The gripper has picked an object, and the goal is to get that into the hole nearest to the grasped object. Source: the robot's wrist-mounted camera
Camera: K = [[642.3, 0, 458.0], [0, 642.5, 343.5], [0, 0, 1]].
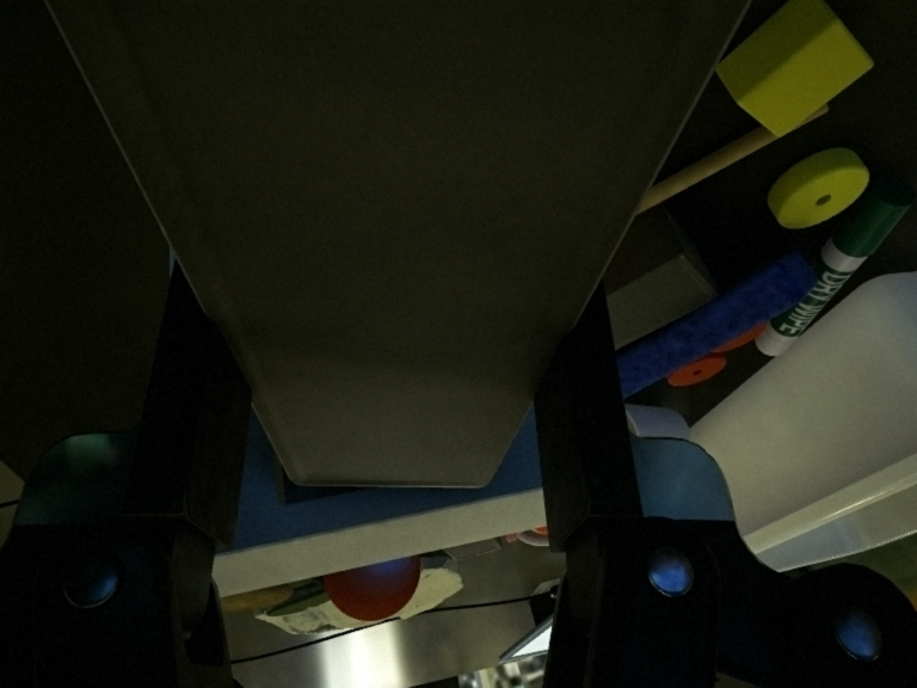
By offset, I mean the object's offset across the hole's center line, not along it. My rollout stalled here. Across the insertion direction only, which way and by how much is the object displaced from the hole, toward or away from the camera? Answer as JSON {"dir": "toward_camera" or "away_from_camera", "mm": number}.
{"dir": "toward_camera", "mm": 2}

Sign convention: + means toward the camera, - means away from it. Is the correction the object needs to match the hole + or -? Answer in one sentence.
The correction is -.

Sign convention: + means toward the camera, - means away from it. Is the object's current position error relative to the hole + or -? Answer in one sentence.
The error is +.

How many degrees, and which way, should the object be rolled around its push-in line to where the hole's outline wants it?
12° counterclockwise.

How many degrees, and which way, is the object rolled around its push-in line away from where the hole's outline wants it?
12° clockwise.

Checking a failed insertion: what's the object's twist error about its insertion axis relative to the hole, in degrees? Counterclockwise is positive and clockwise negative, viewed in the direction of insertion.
-12°

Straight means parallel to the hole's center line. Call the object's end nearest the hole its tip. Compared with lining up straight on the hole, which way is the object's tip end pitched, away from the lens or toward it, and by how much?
Away from the lens, 4°

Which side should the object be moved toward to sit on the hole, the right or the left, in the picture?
left

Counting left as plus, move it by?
5 mm
